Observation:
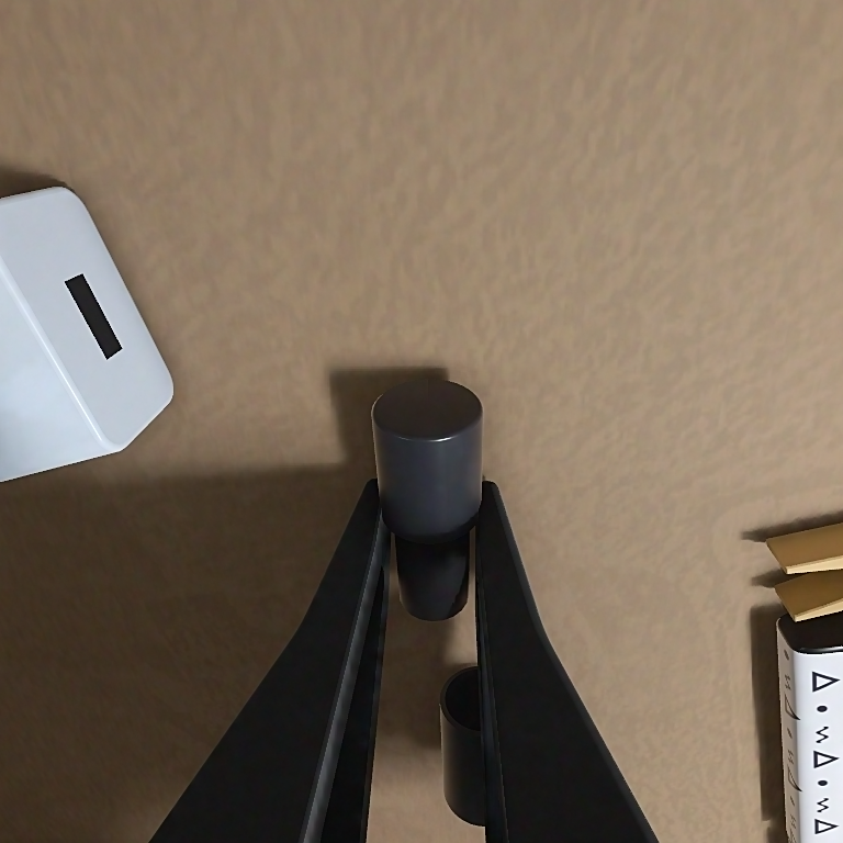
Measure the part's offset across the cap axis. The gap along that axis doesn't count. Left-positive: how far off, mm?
9.2 mm

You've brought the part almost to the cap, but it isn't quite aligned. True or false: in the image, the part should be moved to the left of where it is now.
False

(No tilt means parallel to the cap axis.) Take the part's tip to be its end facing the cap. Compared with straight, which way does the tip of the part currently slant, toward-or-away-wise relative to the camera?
Away from the camera

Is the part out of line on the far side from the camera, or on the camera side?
On the far side from the camera, 3.6 mm.

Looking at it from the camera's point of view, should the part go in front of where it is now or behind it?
front

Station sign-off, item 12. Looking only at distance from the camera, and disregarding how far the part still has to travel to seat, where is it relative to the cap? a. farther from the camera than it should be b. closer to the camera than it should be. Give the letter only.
a
